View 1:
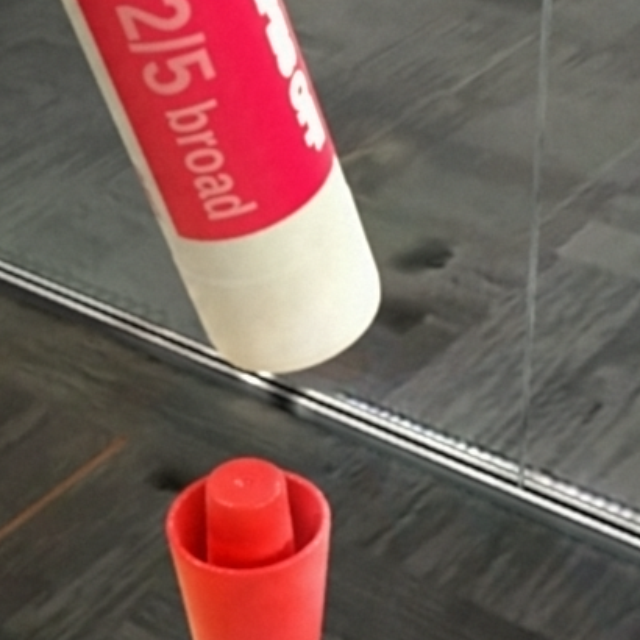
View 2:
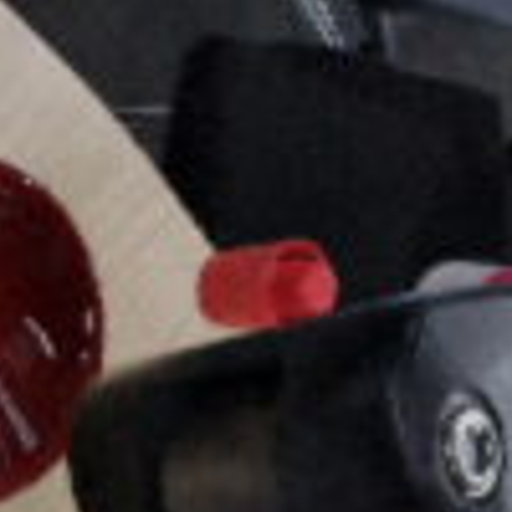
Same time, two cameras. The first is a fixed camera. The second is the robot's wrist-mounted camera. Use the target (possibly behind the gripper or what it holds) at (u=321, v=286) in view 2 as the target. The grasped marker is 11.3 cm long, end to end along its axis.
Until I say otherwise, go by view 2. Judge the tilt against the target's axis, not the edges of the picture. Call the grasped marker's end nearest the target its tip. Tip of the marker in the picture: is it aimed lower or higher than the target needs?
higher
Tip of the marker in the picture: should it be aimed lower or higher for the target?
lower
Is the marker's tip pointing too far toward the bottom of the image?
No
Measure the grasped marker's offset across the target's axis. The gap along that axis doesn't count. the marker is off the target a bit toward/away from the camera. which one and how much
away, 6 mm
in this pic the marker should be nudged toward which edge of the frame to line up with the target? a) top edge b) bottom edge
a
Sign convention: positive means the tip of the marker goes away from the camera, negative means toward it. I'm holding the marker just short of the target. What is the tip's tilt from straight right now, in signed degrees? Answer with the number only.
16
